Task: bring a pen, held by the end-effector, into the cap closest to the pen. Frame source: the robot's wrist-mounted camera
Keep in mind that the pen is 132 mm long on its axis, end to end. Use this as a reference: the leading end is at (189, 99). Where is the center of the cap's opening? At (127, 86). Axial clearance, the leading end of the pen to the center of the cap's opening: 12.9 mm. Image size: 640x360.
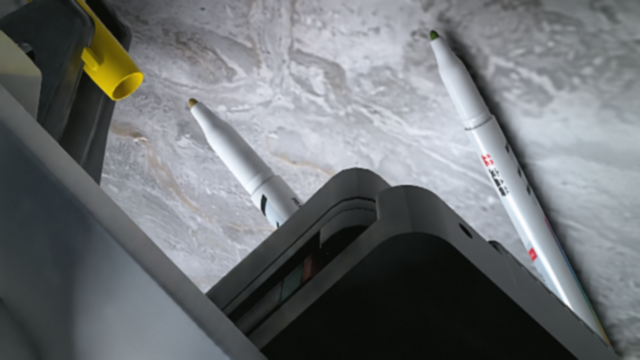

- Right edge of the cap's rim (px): (141, 75)
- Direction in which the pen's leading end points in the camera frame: [-0.65, -0.74, 0.17]
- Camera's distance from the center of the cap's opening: 20.8 cm
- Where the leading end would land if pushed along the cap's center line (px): (160, 65)
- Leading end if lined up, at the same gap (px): (157, 120)
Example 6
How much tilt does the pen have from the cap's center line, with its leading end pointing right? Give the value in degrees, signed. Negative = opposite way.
1
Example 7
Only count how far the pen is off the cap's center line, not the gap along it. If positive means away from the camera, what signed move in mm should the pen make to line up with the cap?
-3.2 mm
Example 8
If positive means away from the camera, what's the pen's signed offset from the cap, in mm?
+3.2 mm
